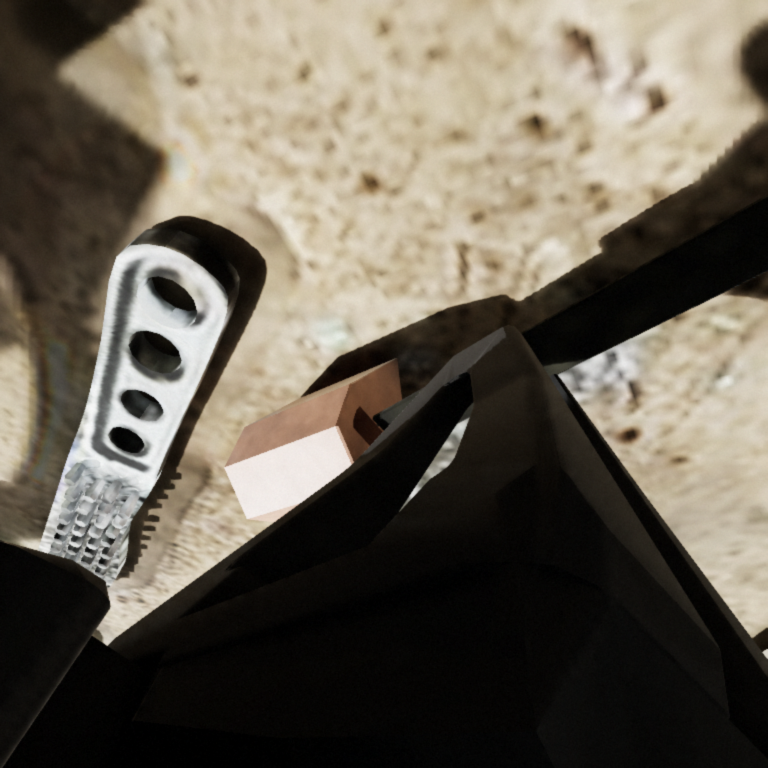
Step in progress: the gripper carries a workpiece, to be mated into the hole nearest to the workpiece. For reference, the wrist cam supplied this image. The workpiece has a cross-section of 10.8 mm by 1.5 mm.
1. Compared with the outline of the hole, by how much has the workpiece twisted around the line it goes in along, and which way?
Clockwise, 6°.
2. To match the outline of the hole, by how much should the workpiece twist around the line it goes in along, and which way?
Anticlockwise, 6°.
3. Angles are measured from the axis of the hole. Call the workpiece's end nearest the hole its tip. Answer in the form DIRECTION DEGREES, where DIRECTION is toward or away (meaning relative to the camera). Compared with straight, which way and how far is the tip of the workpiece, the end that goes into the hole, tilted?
away 7
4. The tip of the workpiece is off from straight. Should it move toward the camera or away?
toward
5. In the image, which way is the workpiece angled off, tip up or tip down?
Tip down
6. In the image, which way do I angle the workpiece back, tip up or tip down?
Tip up
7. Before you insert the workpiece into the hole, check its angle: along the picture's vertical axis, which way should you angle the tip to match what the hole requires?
Up
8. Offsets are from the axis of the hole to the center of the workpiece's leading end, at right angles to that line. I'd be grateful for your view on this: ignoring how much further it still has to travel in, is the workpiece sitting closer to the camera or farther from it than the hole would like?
closer
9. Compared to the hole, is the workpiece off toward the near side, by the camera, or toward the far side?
Toward the near side, 2.1 mm.
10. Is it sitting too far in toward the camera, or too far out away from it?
Too far in toward the camera
